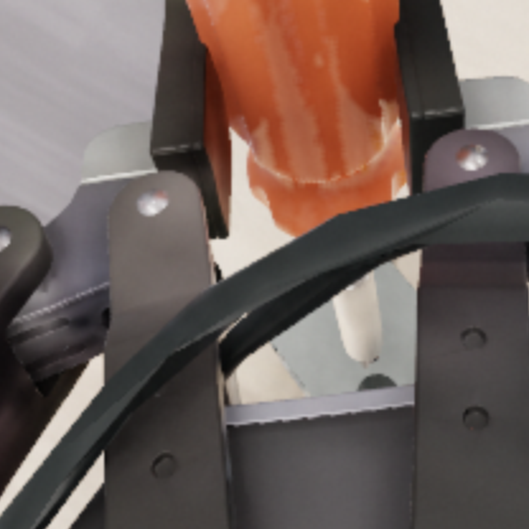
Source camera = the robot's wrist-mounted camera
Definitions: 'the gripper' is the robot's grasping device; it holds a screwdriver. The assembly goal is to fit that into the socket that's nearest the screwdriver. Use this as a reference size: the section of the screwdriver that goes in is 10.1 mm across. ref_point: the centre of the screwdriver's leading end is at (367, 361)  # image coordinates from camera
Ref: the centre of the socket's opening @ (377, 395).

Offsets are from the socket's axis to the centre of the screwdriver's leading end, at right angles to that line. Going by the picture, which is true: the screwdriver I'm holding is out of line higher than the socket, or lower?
higher
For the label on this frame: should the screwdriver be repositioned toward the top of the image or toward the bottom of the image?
Bottom
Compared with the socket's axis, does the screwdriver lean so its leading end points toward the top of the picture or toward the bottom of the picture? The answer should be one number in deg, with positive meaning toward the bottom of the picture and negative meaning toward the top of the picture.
5.3
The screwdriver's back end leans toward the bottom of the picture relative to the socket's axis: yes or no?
no
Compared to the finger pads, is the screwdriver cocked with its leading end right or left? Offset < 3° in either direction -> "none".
none
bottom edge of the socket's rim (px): (377, 417)
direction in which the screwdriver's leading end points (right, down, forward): [0.09, 0.58, 0.81]
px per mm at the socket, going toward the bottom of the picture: 3.7
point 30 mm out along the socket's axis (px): (370, 370)
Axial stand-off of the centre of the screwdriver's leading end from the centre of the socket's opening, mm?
Hard to tell when looking along the axis: probably 11 to 44 mm. A look from the side would help.
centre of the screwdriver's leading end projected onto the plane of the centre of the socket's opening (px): (373, 382)
